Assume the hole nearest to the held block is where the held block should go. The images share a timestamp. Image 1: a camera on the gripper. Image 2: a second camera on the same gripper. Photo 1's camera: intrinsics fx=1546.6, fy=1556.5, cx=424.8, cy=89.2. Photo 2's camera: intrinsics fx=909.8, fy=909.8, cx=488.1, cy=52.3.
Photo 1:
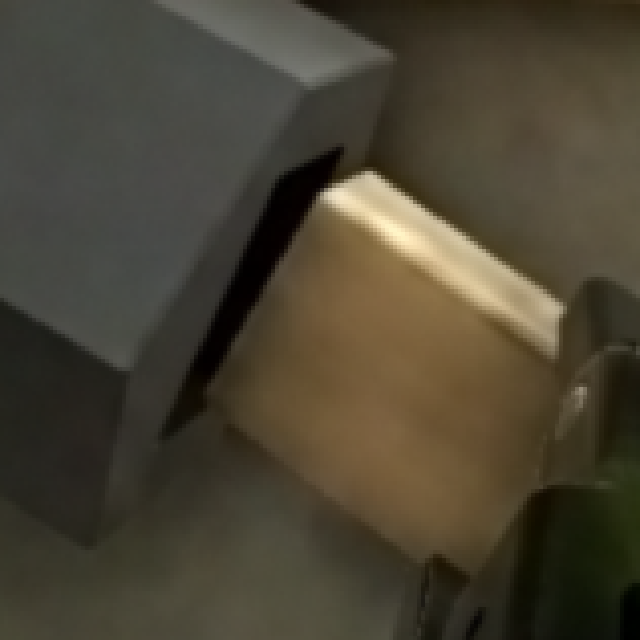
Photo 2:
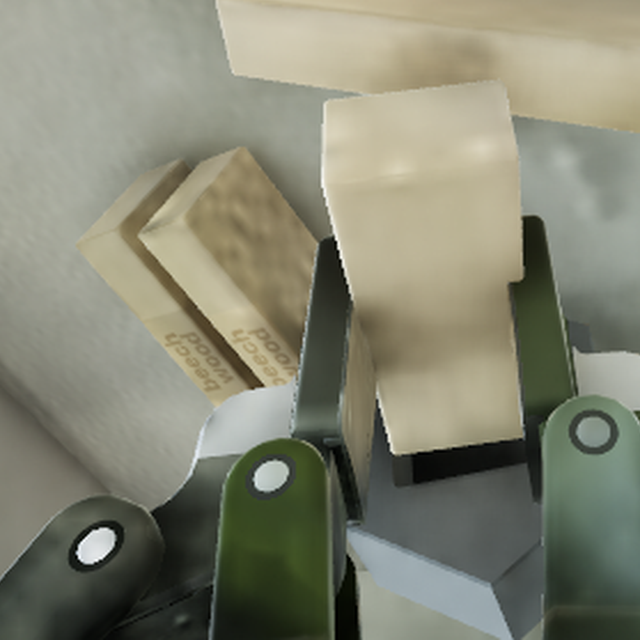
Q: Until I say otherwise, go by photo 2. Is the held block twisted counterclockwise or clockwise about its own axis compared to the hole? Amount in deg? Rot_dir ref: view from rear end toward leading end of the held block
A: Clockwise, 1 degree
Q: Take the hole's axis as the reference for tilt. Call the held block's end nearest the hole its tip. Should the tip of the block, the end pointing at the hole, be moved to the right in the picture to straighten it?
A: Yes
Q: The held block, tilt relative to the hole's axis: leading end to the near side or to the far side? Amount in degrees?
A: Far side, 2 degrees
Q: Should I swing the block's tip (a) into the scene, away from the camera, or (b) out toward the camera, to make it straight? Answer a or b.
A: b
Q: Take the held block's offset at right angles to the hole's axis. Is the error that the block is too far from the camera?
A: Yes
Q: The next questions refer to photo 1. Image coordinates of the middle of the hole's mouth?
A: (253, 291)
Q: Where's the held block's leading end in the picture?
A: (284, 281)
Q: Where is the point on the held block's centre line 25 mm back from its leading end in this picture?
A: (491, 422)
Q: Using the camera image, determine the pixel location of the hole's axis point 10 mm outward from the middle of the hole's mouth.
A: (338, 340)
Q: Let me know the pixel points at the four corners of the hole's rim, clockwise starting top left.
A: (280, 174), (347, 142), (231, 389), (150, 452)
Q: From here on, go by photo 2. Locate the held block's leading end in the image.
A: (457, 407)
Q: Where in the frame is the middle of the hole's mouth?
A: (471, 417)
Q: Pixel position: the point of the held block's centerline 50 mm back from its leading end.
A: (425, 246)
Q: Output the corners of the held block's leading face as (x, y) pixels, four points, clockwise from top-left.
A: (389, 378), (519, 361), (530, 438), (391, 457)
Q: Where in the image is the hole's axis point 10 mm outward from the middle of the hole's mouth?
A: (462, 390)
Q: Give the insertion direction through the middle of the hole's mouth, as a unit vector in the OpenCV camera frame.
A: [0.15, 0.74, 0.66]
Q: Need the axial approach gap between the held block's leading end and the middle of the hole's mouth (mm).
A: 2.2 mm
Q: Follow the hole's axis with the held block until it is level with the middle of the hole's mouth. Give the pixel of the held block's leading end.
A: (459, 413)
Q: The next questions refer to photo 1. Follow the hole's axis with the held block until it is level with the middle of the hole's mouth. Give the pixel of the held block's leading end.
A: (266, 270)
